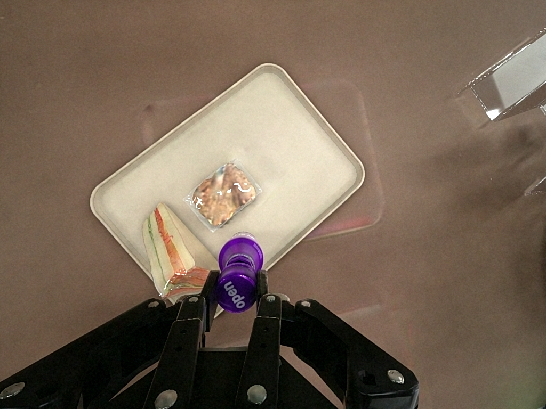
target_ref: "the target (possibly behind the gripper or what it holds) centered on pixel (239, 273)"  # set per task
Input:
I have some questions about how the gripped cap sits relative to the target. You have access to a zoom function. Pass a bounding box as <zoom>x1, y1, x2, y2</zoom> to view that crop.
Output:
<zoom>190, 220, 290, 320</zoom>
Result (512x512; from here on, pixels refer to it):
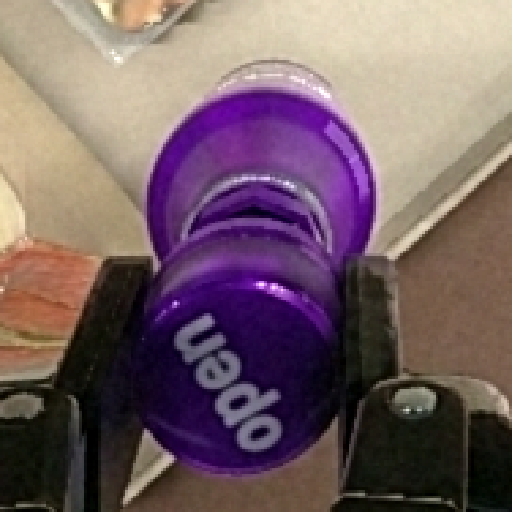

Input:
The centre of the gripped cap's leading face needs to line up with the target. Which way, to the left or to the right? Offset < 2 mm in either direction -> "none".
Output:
none

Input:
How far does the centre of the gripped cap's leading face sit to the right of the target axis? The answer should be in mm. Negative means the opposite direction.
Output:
0.0

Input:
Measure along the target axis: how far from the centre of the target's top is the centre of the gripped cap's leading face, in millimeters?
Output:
Unclear from nearly end-on: probably 5 to 25 mm. A look from the side would settle it.

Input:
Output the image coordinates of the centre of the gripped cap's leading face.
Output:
(249, 315)

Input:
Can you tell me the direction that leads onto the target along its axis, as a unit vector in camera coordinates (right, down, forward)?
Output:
[-0.12, 0.07, 0.99]

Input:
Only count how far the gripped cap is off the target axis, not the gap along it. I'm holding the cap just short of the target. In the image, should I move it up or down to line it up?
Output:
up

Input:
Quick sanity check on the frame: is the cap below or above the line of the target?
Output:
Below

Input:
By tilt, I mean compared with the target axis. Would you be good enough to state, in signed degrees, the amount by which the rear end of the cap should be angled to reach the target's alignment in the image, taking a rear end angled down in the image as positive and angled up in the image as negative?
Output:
-11°

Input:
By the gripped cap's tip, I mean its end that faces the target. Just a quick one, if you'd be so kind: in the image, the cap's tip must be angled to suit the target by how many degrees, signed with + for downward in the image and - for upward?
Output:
+11°

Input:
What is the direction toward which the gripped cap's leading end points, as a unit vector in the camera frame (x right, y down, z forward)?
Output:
[-0.07, -0.13, 0.99]

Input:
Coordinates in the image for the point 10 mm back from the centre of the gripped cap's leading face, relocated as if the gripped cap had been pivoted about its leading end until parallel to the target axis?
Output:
(246, 335)

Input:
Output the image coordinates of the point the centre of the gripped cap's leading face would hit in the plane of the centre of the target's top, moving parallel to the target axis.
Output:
(253, 284)

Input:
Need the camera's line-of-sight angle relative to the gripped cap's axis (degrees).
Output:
27

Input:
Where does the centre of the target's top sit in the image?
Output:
(253, 273)
